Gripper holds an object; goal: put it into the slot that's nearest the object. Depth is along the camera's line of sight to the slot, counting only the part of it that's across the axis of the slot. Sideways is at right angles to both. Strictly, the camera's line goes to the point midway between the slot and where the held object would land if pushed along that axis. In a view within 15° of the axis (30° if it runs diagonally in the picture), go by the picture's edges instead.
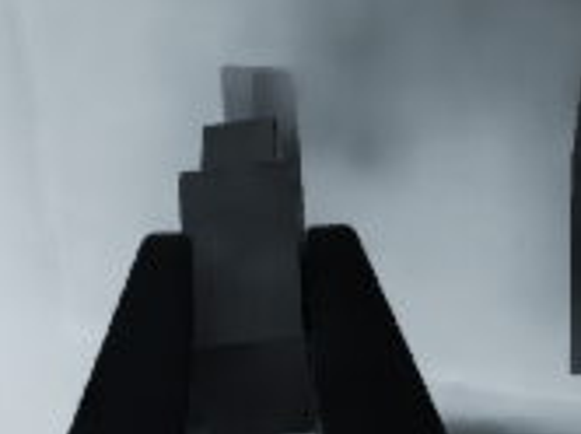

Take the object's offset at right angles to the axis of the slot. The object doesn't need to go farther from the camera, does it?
Yes, it does.

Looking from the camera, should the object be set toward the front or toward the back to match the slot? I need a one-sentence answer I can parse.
It should be set toward the back.

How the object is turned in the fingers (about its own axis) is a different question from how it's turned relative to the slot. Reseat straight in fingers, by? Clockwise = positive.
+6°

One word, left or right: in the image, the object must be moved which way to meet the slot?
left

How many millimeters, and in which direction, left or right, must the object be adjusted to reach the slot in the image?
1.4 mm, left

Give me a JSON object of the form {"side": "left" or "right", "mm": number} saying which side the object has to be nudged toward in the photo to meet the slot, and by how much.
{"side": "left", "mm": 1.4}

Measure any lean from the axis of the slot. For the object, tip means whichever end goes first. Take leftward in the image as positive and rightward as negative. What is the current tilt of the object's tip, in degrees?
15°

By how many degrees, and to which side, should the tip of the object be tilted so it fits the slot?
15° to the right

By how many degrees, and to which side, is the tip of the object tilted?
15° to the left

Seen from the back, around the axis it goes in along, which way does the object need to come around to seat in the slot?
Clockwise

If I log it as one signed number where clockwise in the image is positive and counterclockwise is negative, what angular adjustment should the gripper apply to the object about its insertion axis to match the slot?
5°
